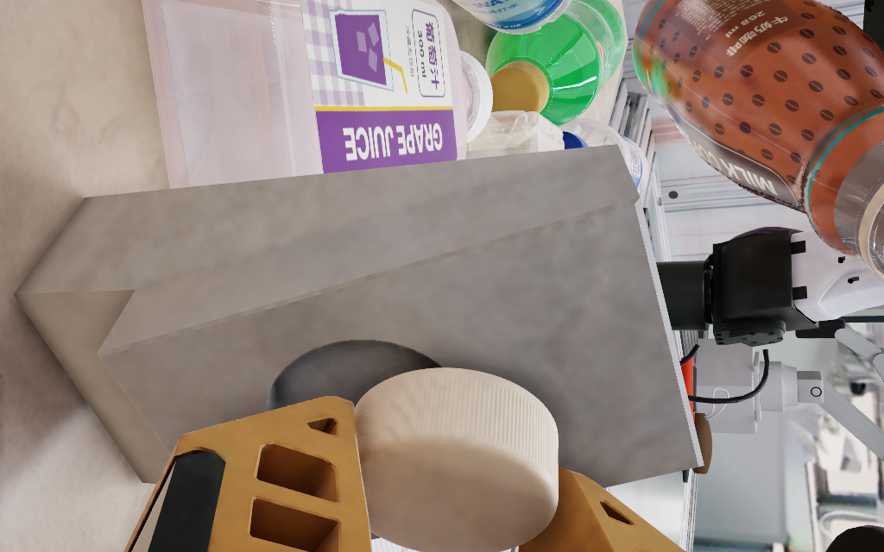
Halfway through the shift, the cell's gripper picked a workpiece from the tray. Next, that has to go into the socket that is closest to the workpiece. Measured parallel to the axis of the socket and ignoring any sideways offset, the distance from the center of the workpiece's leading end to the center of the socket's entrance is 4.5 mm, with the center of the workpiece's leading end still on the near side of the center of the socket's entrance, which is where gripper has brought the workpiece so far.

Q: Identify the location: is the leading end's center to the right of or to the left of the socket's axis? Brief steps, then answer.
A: Leading end at x=453, y=435, socket at x=368, y=421
Gap along the axis ≈ 4.5 mm
Pushed straight in, it lands at x=453, y=417
Its miss has a component of 85.0 px to the right
Scale that way ≈ 5.59 px/mm
Offset = 85.0 / 5.59 = 15.2 mm
Final answer: Right
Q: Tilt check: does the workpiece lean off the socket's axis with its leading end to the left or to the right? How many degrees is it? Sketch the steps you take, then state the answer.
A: Leading end at x=453, y=435
10 mm back along its center line: x=449, y=485
If it were straight, that would be at x=453, y=478
The difference has a component of 3.2 px to the left
At about 6.09 px/mm, that's 3.2 / 6.09 = 0.5 mm
Its rear end leans asin(0.5 / 10) = 3° that way, so its leading end points to the right
Final answer: 3° right
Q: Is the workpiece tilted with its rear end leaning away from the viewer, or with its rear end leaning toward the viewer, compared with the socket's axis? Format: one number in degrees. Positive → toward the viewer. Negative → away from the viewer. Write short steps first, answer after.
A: If it were straight, the workpiece would be seen about 43° from end-on
It's seen about 54° from end-on
Its rear end leans 54 - 43 = 11° away from the viewer, so its leading end points toward the viewer
Final answer: -11
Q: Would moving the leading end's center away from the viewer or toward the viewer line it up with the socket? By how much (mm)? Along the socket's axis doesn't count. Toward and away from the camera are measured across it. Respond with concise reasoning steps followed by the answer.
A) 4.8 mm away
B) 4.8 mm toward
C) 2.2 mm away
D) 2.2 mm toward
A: Leading end at x=453, y=435, socket at x=368, y=421
Gap along the axis ≈ 4.5 mm
Pushed straight in, it lands at x=453, y=417
Its miss has a component of 9.1 px toward the viewer
Scale that way ≈ 4.18 px/mm
Offset = 9.1 / 4.18 = 2.2 mm
Final answer: C
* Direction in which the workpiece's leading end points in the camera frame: [0.08, -0.68, 0.73]
